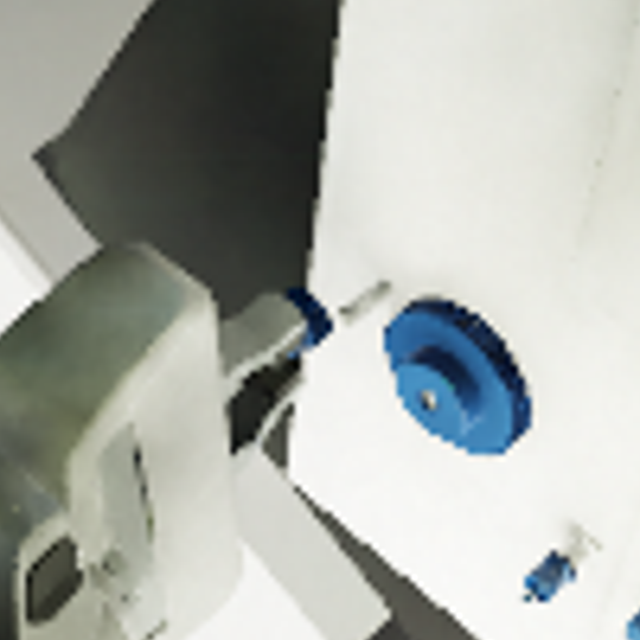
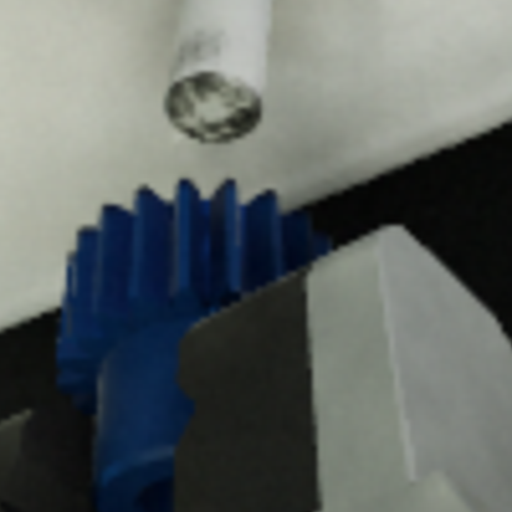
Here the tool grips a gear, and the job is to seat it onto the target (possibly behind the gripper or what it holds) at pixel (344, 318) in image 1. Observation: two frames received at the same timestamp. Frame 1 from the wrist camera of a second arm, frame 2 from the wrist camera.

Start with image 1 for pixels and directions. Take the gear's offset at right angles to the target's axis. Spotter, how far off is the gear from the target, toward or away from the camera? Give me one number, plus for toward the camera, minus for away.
+2.0 mm
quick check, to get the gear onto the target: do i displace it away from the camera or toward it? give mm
away from the camera, 2.0 mm
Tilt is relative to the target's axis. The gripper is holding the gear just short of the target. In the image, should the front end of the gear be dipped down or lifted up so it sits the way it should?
down
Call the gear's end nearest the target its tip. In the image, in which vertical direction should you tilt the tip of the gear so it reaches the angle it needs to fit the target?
Down
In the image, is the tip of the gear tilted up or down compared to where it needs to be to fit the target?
up
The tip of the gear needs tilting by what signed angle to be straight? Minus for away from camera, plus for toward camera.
-7°
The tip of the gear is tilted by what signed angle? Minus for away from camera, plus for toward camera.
+7°
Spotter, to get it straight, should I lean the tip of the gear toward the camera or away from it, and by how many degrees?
Away from the camera, 7°
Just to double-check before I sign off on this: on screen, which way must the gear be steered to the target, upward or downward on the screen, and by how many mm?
Downward, 9.1 mm
